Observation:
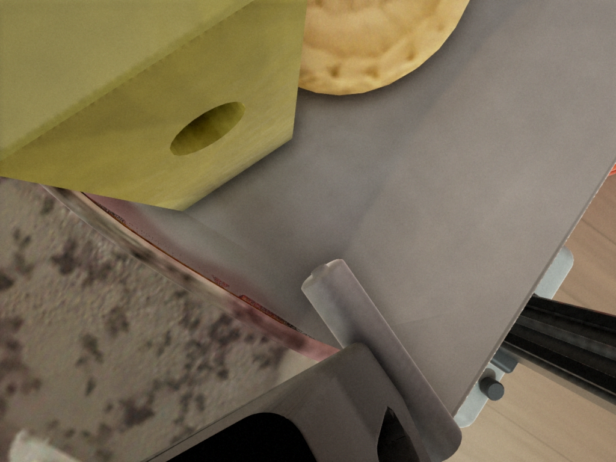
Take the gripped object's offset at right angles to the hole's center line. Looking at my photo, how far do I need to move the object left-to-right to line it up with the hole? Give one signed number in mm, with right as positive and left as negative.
-2.2 mm

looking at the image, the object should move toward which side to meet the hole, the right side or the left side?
the left side

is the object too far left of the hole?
no

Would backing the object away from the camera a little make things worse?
Yes

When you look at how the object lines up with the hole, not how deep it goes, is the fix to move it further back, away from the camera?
No

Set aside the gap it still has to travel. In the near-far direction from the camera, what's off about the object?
It's too far from the camera.
